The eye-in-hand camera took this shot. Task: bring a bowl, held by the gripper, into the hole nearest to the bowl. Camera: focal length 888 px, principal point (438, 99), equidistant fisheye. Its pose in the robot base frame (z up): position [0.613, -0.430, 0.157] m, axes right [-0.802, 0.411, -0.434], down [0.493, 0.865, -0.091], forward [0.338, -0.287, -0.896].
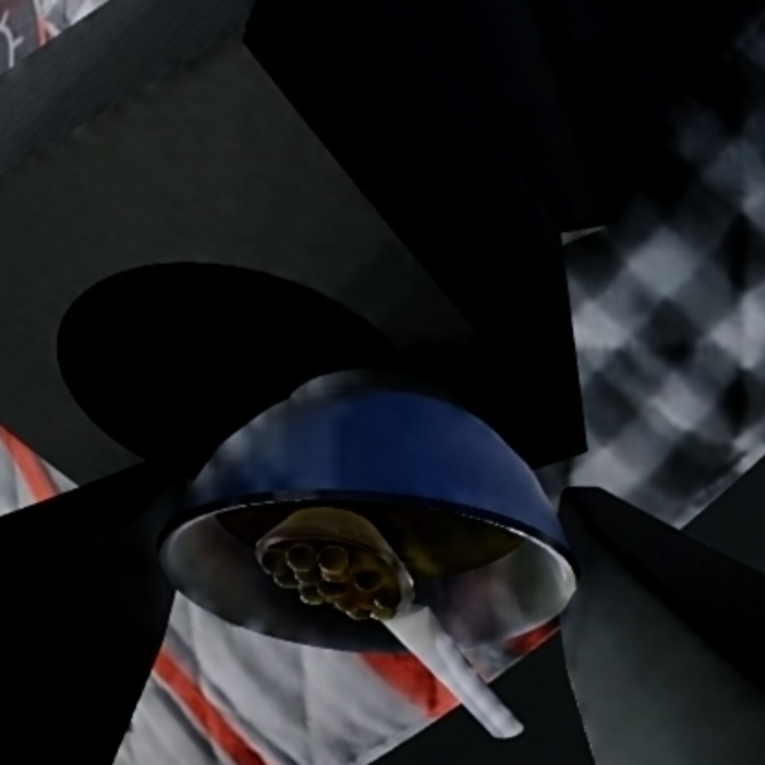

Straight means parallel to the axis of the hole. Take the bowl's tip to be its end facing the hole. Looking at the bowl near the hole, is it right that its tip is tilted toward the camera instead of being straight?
Yes

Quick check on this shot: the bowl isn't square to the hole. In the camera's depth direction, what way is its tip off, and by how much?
Toward the camera, 3.3°

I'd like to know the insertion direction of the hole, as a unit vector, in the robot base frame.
[0.00, -0.71, -0.71]

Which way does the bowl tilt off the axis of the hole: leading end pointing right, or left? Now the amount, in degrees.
0.8 deg left

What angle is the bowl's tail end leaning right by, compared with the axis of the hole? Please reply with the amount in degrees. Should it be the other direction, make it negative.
0.8

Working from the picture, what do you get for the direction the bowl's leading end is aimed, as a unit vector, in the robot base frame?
[-0.03, -0.74, -0.67]

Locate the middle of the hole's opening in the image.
(233, 395)

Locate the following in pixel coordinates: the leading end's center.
(377, 423)

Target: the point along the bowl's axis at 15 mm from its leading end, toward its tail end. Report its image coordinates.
(369, 545)

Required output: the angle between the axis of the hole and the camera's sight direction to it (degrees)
53.9

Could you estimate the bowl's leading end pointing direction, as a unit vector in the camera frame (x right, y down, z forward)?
[0.02, -0.59, 0.80]

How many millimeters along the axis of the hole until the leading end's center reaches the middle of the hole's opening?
1.7 mm

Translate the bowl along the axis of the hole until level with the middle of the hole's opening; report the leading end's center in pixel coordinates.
(378, 411)
